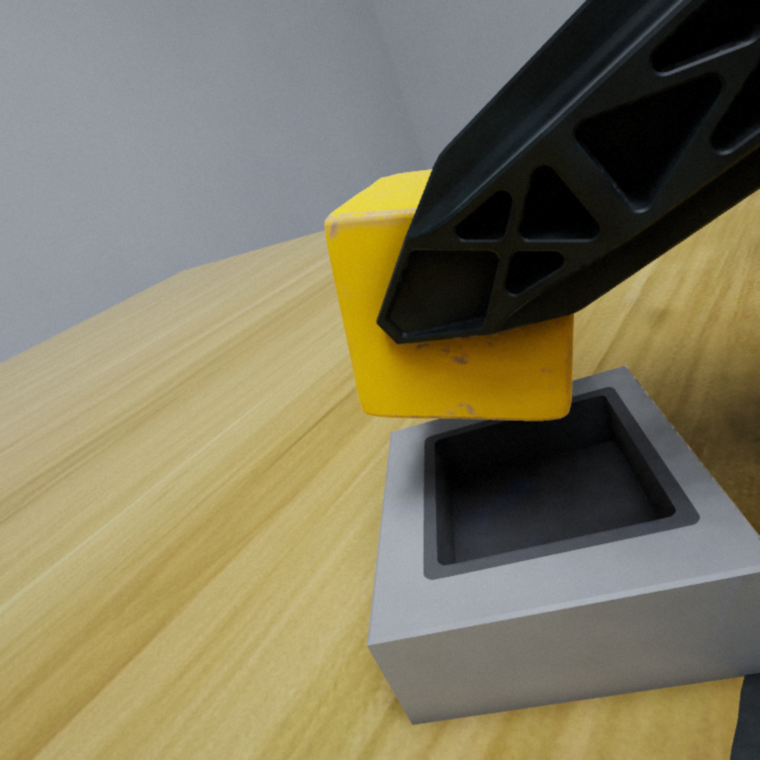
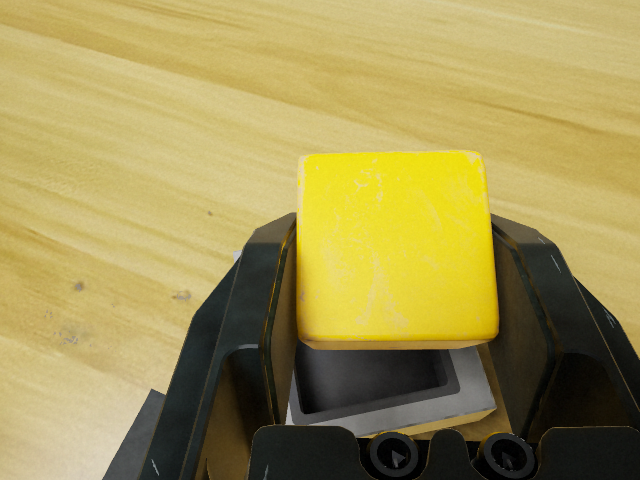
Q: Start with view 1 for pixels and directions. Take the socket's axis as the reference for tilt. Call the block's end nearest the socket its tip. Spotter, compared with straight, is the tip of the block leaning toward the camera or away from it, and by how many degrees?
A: Away from the camera, 3°
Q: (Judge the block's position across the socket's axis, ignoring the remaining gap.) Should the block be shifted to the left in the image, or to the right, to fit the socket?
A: It should be shifted to the right.
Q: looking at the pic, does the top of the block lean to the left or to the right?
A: right
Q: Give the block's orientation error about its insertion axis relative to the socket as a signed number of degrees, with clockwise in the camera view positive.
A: 11°
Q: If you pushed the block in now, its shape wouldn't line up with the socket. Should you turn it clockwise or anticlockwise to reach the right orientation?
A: Turn it anticlockwise.
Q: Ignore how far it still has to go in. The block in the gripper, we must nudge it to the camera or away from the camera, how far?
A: To the camera, 8.2 mm.
